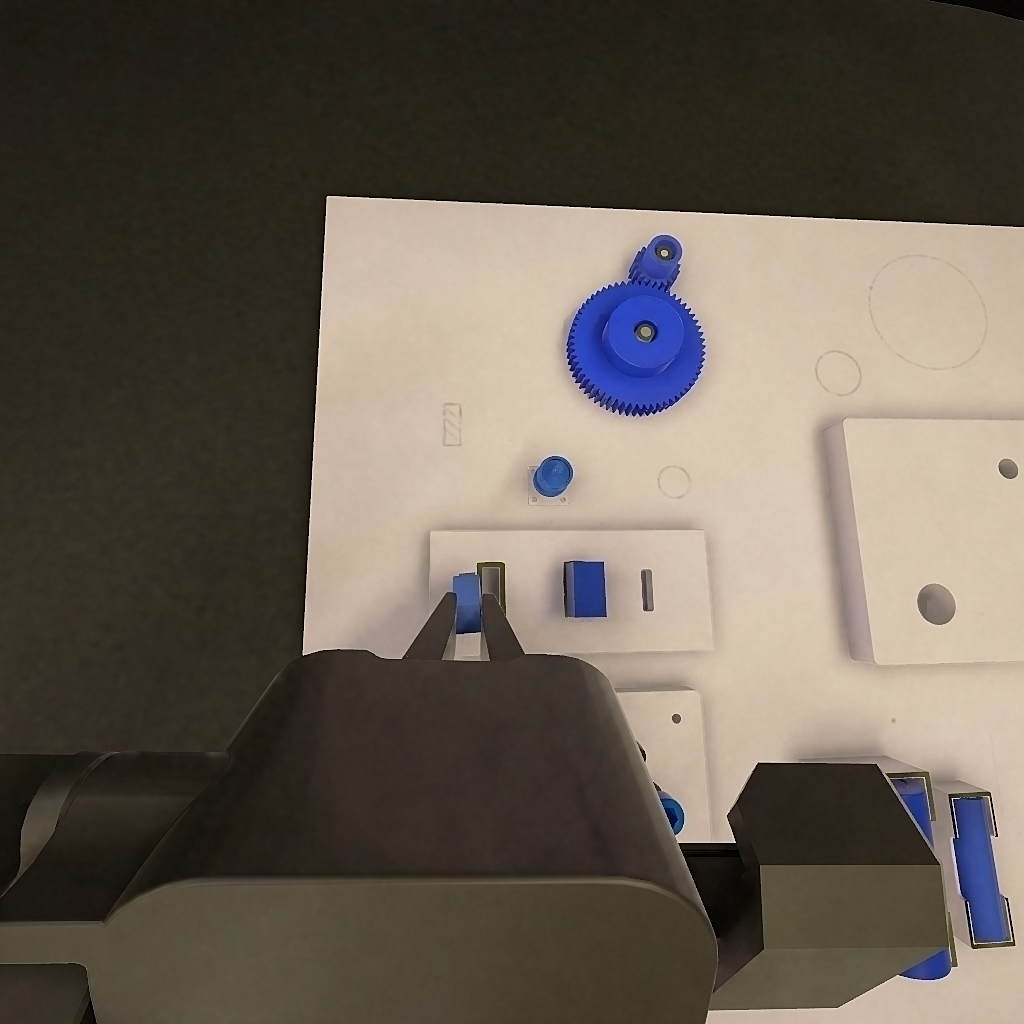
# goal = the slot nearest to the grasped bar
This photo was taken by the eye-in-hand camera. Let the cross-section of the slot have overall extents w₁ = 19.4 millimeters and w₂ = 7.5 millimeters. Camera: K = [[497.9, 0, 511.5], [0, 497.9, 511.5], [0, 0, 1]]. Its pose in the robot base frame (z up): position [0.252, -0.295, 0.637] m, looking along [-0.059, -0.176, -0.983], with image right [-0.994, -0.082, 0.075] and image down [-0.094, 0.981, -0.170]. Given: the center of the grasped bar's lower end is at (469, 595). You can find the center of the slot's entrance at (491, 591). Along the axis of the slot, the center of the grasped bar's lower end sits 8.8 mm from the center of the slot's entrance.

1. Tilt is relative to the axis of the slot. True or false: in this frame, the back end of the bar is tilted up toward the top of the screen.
False
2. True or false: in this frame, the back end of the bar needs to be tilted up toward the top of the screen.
True
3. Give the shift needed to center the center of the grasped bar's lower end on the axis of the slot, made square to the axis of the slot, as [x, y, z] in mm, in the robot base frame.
[-8.4, -2.5, 0.0]
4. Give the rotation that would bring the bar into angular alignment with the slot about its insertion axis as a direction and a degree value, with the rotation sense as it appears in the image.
clockwise 6 deg
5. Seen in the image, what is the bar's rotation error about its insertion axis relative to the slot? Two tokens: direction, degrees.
anticlockwise 6
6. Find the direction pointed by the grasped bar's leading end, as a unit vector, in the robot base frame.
[0.01, -0.30, -0.96]
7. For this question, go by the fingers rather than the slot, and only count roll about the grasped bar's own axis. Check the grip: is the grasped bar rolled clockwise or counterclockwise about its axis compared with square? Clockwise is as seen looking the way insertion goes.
counterclockwise
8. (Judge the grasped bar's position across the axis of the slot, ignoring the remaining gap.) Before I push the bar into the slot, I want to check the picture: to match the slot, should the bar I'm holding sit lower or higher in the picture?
higher
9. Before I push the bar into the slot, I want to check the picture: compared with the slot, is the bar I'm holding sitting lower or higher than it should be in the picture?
lower
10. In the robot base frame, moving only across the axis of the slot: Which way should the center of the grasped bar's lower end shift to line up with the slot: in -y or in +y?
-y
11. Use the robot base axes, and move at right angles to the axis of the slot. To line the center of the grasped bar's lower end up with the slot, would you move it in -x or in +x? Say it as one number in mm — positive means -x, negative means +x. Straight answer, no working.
8.4
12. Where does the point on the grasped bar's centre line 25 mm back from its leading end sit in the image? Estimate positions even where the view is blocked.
(467, 617)
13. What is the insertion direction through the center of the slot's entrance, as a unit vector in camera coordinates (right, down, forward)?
[-0.07, 0.17, 0.98]
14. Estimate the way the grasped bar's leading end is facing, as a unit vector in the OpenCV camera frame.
[-0.06, -0.13, 0.99]
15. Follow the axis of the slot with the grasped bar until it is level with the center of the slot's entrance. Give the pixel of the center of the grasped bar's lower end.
(469, 595)
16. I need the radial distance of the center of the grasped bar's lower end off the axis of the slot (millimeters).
8.8 mm
